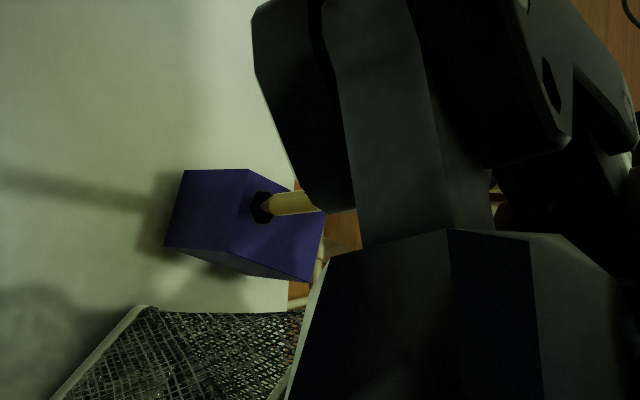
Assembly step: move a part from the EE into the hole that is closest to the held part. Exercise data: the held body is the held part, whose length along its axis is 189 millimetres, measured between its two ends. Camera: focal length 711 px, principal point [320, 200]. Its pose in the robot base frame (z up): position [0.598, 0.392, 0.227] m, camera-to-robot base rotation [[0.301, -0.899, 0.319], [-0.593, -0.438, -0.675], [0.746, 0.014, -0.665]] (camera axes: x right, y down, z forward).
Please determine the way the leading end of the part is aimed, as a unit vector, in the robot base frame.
[-0.03, -0.16, -0.99]

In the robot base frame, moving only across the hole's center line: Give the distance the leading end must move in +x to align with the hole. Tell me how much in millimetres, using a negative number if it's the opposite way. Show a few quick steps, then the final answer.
Move down in the image ≈ 0.1 mm, along [-0.91, -0.41, 0.00]
Move away from the camera ≈ 2.9 mm, along [0.41, -0.91, 0.00]
x: 0.1 × -0.91 + 2.9 × 0.41 = 1.1 mm
=> 1.1

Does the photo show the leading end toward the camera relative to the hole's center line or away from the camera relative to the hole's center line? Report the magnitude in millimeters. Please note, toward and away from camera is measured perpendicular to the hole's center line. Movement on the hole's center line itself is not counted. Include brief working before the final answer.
Leading end at [259, 207], hole at [263, 207]
Gap along the axis ≈ 0.9 mm
Pushed straight in, it lands at [257, 207]
Its miss has a component of 5.8 px toward the camera
Scale that way ≈ 1.99 px/mm
Offset = 5.8 / 1.99 = 2.9 mm
=> Toward, 2.9 mm

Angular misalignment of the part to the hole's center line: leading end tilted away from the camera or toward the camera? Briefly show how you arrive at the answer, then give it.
If it were straight, the part would be seen about 43° from end-on
It's seen about 36° from end-on
Its back end leans 43 - 36 = 7° toward the camera, so its leading end points away from the camera
=> Away

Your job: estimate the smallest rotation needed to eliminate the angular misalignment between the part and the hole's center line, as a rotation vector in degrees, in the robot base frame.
[9, -2, 0]
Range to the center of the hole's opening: 26.2 cm
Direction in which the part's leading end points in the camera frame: [-0.65, 0.08, 0.75]
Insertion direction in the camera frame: [-0.75, -0.01, 0.67]
